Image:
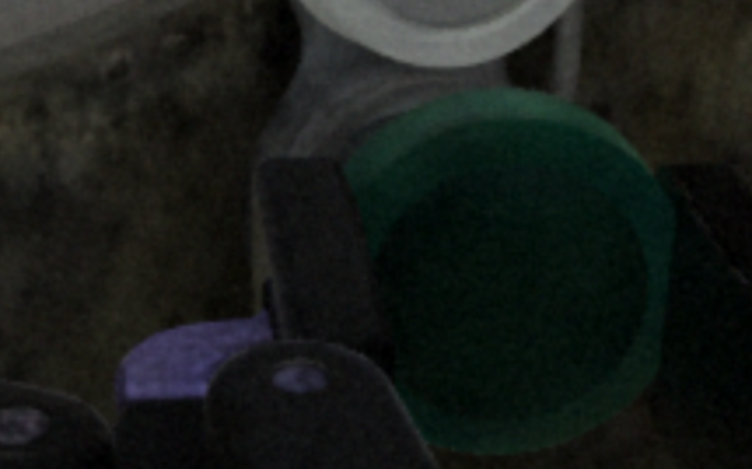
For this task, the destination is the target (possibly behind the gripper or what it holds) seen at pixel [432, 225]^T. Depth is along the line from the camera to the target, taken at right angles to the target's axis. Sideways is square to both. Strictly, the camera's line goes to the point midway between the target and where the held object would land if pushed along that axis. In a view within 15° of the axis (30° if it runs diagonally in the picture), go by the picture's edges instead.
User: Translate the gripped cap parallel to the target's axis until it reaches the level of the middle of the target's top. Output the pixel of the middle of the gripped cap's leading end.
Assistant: [436, 220]
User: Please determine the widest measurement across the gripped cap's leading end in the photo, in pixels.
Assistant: 354 px
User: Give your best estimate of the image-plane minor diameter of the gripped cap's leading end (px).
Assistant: 316 px
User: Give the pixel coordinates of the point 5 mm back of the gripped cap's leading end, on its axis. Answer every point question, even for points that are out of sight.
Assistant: [498, 275]
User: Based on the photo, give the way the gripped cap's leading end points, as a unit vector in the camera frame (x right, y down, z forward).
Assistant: [-0.01, -0.33, 0.94]
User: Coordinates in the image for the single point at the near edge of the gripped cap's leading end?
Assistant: [349, 157]
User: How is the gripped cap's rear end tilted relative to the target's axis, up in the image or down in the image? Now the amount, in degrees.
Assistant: Down, 15 deg
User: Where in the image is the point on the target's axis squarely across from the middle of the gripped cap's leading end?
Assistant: [483, 256]
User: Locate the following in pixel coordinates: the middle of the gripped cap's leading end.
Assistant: [488, 251]
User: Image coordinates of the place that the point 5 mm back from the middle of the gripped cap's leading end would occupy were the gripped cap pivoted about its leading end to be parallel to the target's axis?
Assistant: [515, 268]
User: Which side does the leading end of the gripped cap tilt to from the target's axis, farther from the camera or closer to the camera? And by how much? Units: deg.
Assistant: Farther, 10 deg
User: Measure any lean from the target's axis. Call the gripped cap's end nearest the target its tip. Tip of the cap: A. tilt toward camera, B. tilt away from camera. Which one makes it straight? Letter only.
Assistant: A
